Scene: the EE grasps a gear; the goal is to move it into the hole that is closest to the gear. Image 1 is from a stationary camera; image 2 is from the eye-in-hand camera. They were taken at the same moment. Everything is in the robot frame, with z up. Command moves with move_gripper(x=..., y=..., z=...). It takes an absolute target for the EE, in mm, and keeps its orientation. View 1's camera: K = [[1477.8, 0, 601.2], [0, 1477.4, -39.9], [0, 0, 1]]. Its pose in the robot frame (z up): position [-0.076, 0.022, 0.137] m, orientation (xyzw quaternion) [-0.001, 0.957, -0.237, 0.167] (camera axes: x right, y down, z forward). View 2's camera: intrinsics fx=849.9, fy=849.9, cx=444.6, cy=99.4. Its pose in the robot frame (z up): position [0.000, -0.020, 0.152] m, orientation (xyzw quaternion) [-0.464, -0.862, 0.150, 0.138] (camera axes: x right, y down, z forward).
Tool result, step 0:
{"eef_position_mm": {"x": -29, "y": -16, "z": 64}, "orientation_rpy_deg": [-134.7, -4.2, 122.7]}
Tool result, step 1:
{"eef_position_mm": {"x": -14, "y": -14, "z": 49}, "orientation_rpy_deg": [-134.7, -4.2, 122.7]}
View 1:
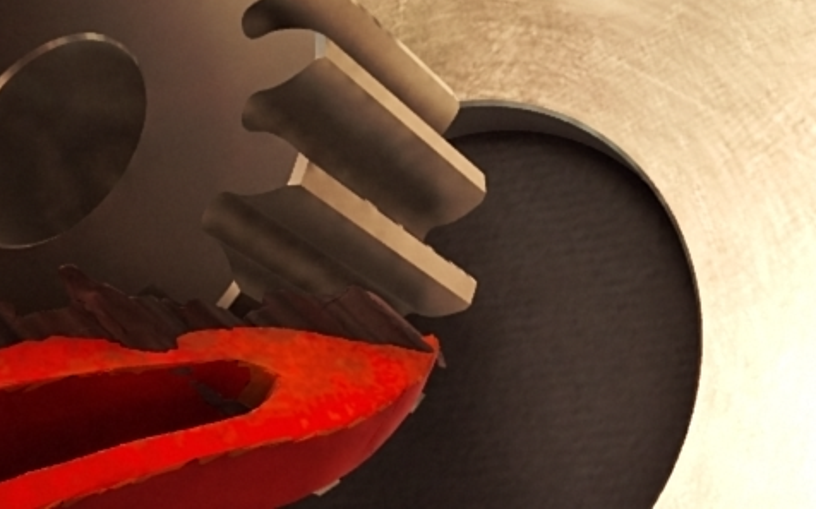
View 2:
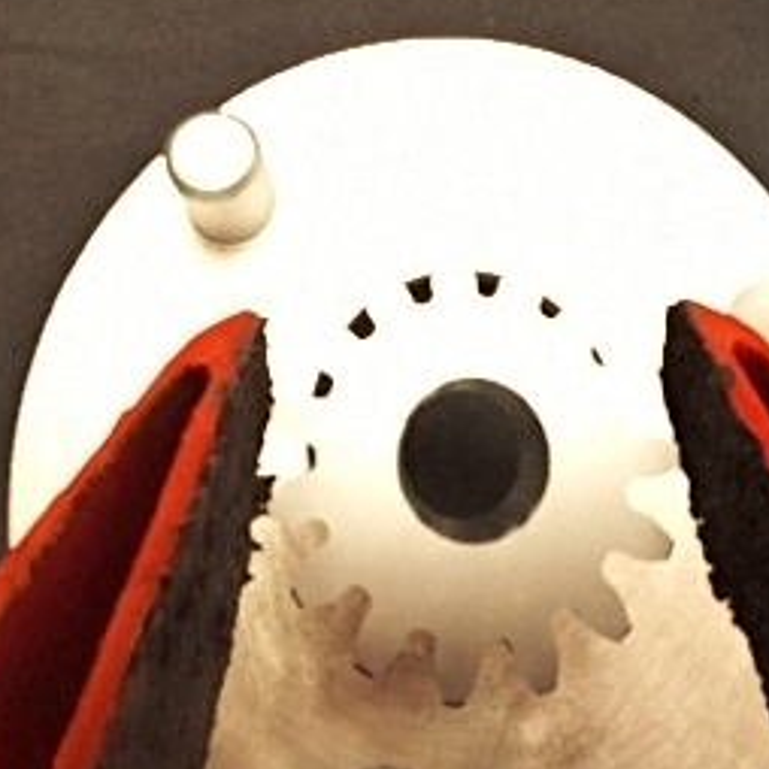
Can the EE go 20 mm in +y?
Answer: move_gripper(x=-14, y=6, z=49)
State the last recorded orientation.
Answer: [-134.7, -4.2, 122.7]
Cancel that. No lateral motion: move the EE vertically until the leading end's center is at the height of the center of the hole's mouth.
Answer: move_gripper(x=-14, y=-14, z=23)
